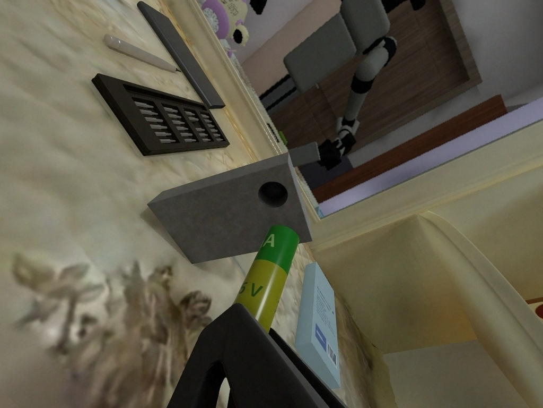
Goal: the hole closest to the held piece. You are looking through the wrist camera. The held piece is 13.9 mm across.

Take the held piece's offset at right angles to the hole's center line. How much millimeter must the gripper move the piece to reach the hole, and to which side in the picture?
8.0 mm to the left

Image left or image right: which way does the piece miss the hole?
Image right

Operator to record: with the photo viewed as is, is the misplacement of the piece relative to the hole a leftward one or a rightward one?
Rightward

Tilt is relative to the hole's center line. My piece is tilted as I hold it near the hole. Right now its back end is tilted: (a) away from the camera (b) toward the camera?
a

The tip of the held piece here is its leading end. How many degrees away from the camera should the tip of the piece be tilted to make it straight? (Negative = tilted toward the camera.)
14°

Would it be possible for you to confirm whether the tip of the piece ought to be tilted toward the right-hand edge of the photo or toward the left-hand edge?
It ought to be tilted toward the left-hand edge.

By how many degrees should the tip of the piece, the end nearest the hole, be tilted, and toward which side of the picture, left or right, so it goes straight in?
14° to the left

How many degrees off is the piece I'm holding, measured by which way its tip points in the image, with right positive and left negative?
14°

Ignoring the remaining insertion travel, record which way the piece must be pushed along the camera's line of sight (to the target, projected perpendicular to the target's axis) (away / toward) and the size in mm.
Toward, 1.9 mm

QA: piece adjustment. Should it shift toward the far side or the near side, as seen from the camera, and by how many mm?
Near side, 1.9 mm
